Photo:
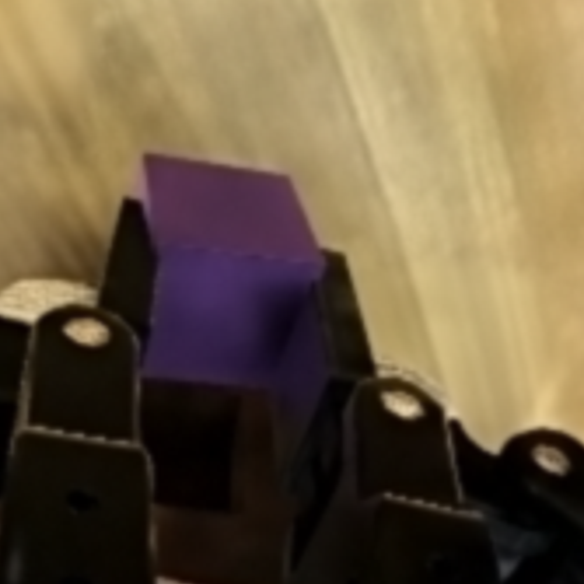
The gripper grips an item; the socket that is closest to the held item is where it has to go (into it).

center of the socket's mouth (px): [162, 441]
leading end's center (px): [189, 330]
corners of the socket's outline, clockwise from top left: [90, 376], [243, 395], [244, 513], [68, 493]
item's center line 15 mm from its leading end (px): [213, 259]
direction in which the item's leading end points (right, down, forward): [-0.25, 0.84, 0.48]
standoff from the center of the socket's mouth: 14.0 mm
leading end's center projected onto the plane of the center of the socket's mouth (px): [179, 391]
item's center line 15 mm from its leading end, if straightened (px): [201, 257]
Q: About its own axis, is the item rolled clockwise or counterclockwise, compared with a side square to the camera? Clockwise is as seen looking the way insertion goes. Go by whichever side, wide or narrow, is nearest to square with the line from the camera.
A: counterclockwise
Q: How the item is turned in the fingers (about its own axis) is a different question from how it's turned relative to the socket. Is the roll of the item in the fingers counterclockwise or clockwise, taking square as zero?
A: counterclockwise
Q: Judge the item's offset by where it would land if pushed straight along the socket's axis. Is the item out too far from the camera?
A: Yes
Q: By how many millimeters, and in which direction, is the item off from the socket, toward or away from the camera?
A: 13.1 mm away from the camera
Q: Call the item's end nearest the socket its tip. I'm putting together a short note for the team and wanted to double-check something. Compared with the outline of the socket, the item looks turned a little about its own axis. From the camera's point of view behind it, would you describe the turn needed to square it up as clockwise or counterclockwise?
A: Clockwise
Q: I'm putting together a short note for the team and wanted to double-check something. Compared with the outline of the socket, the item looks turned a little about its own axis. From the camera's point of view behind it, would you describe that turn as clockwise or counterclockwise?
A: Counterclockwise
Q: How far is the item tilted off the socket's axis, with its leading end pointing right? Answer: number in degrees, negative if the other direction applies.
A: -7
